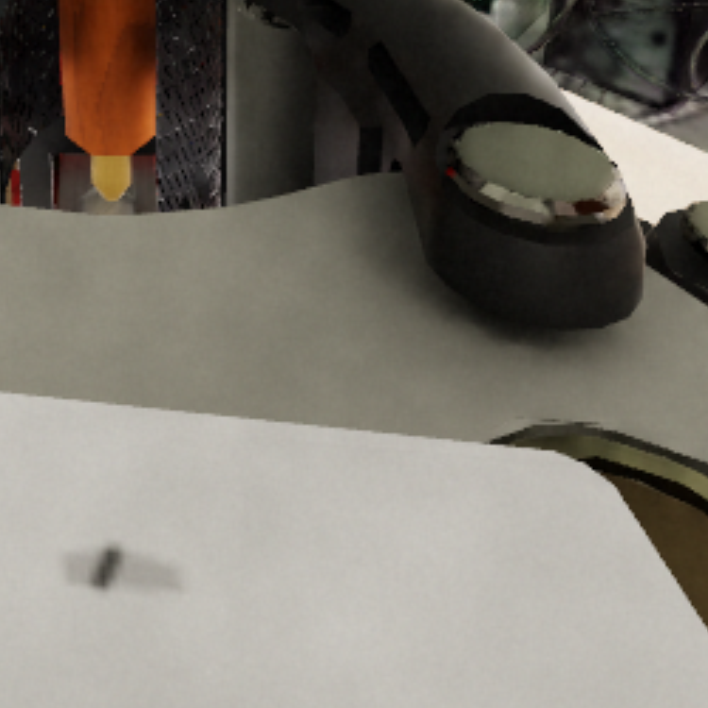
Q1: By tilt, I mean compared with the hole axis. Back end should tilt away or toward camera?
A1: away

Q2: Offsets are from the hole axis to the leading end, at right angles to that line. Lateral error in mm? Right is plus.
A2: 1 mm

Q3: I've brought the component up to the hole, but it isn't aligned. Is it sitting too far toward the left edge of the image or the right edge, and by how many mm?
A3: The right edge, 1 mm

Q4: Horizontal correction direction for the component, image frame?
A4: left
